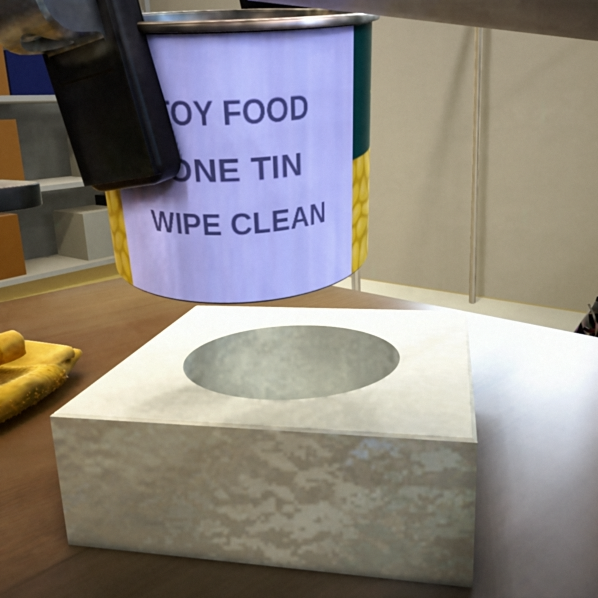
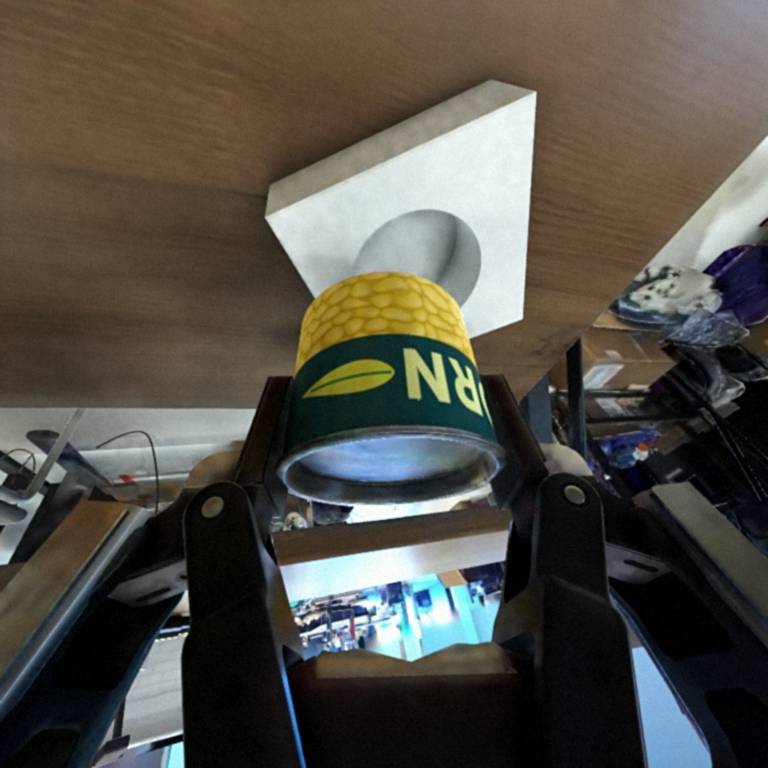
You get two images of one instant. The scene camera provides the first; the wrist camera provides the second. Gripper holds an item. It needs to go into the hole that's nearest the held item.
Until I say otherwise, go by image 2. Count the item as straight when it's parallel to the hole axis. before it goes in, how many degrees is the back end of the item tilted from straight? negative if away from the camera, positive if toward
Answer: -2.7°

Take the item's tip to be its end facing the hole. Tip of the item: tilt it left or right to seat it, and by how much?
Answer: Left by 9.7°

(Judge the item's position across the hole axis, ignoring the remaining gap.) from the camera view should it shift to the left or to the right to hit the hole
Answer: to the right

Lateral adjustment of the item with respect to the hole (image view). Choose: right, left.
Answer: Right
